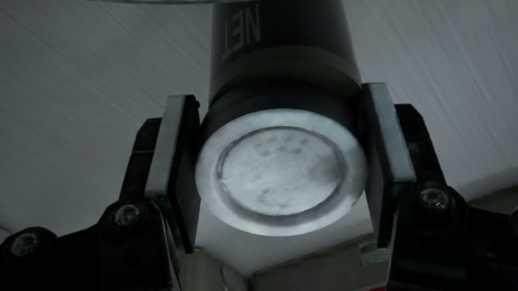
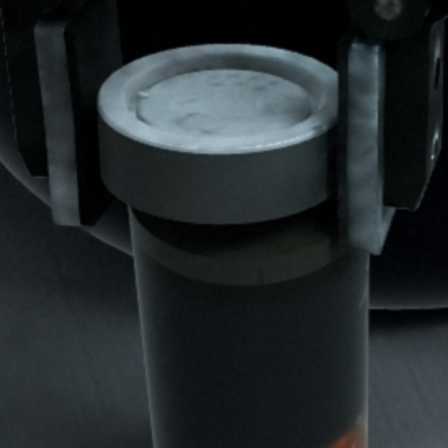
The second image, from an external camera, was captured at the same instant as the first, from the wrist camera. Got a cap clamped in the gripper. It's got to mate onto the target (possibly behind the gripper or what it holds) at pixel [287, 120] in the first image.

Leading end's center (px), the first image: (278, 145)
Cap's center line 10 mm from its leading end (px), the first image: (280, 172)
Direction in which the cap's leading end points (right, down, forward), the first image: [-0.01, -0.65, 0.76]
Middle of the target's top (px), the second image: (247, 182)
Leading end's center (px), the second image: (224, 165)
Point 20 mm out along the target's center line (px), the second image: (241, 81)
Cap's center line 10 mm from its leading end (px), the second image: (223, 109)
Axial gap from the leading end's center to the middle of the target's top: 5 mm
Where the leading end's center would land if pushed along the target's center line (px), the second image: (226, 192)
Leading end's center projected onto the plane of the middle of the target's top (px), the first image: (277, 129)
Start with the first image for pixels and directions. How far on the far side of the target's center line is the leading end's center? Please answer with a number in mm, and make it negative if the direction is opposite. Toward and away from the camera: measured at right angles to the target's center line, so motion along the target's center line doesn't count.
3
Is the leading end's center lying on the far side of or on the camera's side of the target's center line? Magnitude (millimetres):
Far side, 3 mm
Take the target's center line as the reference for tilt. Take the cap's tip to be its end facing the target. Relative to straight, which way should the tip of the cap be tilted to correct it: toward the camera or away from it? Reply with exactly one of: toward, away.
toward
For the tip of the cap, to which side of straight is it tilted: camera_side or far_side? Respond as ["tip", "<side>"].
["tip", "far_side"]
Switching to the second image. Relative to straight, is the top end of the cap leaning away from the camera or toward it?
It leans 10 degrees away from the camera.
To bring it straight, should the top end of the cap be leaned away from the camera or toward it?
Lean it 10 degrees toward the camera.
